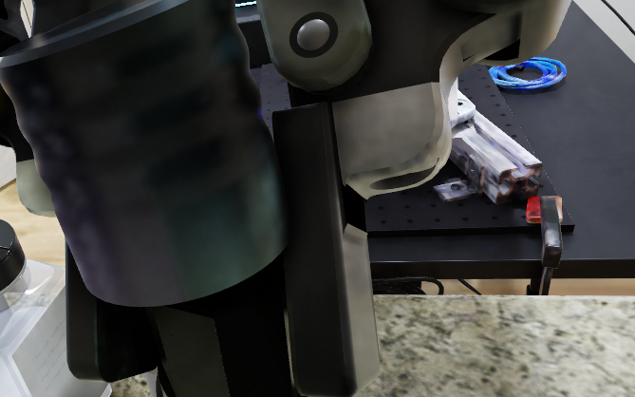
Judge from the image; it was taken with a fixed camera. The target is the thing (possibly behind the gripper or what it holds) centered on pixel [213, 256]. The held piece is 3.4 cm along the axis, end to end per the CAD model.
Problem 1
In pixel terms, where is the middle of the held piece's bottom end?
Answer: (183, 243)
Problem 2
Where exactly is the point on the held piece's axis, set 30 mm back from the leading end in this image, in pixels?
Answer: (115, 43)
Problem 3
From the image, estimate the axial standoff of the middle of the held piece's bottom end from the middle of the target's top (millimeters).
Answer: 7 mm
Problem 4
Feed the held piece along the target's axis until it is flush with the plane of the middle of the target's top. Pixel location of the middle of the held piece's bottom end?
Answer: (190, 277)
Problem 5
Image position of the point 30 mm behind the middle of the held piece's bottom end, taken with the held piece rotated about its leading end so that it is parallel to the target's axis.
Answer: (139, 50)
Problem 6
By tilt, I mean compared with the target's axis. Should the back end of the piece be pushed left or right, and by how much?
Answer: Right, 6°
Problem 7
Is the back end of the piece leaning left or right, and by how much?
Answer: Left, 6°
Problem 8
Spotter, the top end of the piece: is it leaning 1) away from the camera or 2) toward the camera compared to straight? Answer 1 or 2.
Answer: 1
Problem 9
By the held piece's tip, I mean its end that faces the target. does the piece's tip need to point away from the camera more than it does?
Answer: yes
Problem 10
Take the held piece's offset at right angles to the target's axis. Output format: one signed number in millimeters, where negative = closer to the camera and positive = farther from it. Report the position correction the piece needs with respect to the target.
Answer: 4
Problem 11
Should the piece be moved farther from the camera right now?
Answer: Yes
